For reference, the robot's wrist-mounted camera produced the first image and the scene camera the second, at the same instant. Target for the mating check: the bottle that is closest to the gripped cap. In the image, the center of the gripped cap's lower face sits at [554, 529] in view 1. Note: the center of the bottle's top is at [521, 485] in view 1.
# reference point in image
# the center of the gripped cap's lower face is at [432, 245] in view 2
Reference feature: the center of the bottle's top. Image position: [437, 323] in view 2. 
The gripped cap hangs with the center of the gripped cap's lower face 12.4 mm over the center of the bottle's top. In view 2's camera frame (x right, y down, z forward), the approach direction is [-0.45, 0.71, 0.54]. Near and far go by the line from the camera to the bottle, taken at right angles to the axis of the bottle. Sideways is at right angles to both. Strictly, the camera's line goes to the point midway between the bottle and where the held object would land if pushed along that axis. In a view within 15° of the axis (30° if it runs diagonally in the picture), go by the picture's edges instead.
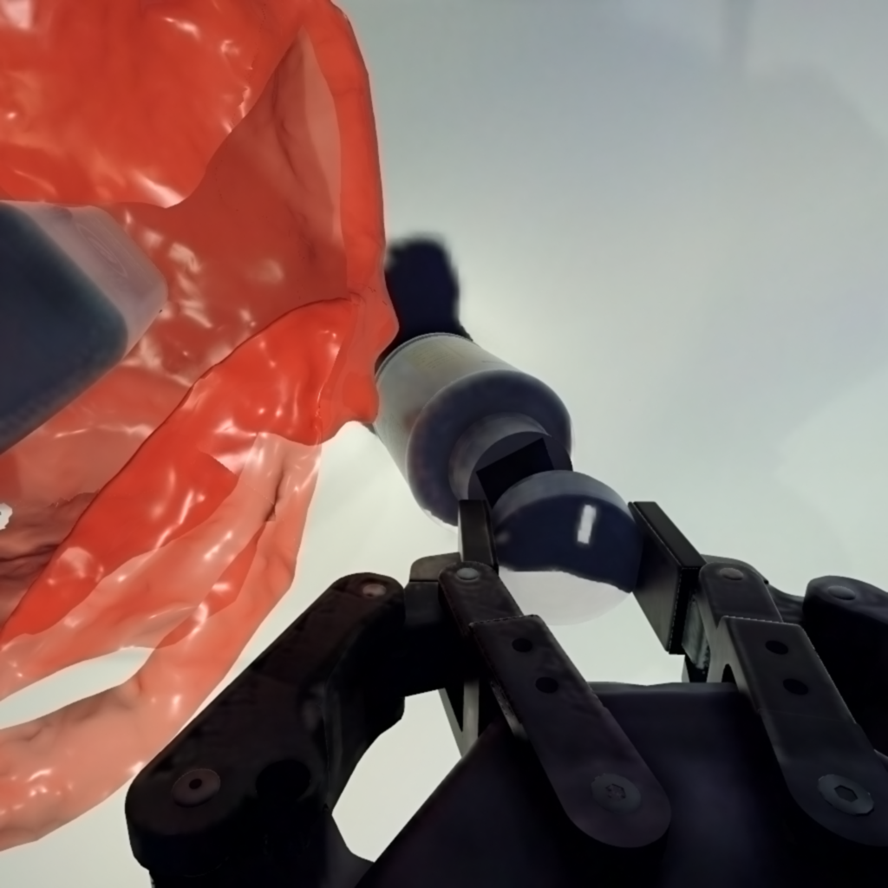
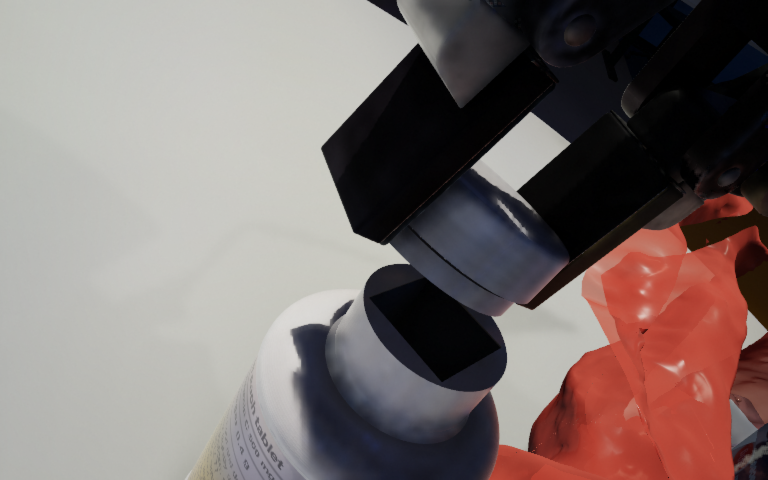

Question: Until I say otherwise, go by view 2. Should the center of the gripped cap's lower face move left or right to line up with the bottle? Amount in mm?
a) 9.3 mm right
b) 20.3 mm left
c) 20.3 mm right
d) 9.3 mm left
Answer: a
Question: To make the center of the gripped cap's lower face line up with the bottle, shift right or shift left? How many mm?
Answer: Right, 9.3 mm
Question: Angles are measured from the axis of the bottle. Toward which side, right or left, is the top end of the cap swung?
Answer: right
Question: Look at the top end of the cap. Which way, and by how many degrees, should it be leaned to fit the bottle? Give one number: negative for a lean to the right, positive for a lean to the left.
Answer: +7°
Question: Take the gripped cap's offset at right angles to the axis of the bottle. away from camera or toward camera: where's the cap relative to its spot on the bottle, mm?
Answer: away from camera, 2.0 mm
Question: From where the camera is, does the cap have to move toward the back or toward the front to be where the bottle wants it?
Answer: front
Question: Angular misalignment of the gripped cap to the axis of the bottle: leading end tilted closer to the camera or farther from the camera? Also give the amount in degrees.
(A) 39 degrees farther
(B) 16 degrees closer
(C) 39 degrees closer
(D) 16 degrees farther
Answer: B
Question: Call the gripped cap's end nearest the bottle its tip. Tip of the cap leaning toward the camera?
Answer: Yes
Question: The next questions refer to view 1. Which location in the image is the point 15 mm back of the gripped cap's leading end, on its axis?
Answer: [564, 563]
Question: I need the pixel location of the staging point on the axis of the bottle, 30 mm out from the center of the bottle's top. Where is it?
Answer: [571, 534]
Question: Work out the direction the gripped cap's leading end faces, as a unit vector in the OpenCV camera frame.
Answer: [0.01, -0.44, 0.90]
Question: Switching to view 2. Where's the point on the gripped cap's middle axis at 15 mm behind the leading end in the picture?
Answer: [486, 186]
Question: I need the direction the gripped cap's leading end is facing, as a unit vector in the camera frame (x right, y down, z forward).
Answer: [-0.63, 0.72, 0.30]
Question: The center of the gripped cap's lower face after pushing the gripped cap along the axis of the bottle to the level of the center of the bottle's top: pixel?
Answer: [402, 289]
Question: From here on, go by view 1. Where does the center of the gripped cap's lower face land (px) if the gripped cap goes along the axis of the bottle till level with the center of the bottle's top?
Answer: [535, 509]
